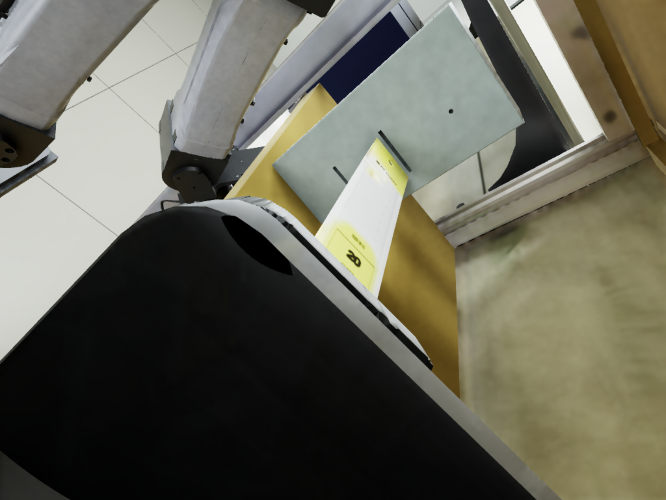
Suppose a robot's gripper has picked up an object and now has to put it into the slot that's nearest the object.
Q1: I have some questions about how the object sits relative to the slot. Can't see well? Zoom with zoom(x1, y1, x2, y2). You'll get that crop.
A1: zoom(260, 80, 460, 280)
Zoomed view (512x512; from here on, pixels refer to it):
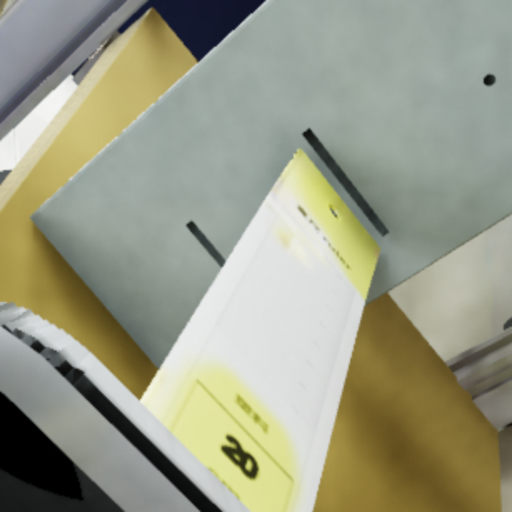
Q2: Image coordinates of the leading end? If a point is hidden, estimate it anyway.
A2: (340, 200)
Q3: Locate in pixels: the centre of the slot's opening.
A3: (346, 183)
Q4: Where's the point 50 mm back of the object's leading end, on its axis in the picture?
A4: (315, 261)
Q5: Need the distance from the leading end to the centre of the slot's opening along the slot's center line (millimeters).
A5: 6 mm
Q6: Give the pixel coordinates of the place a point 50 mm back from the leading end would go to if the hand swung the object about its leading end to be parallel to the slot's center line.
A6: (307, 274)
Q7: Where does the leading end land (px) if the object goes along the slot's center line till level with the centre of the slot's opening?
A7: (343, 192)
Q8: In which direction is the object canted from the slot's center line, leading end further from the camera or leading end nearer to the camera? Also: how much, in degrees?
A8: Further, 4°
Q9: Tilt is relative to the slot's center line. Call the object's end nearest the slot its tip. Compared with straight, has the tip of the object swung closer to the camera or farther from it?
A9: farther
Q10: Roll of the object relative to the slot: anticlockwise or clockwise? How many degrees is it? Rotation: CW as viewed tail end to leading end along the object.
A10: Anticlockwise, 1°
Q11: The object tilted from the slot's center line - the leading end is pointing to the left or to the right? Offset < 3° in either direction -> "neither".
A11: neither
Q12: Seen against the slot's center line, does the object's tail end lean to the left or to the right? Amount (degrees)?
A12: 0°
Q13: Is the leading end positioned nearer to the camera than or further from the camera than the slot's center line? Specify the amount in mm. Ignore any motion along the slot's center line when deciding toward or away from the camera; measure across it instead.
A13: Further, 3 mm
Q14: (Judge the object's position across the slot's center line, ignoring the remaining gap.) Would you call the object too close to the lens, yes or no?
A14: No
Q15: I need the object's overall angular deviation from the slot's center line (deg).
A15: 4°
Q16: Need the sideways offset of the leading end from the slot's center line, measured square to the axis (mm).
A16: 3 mm
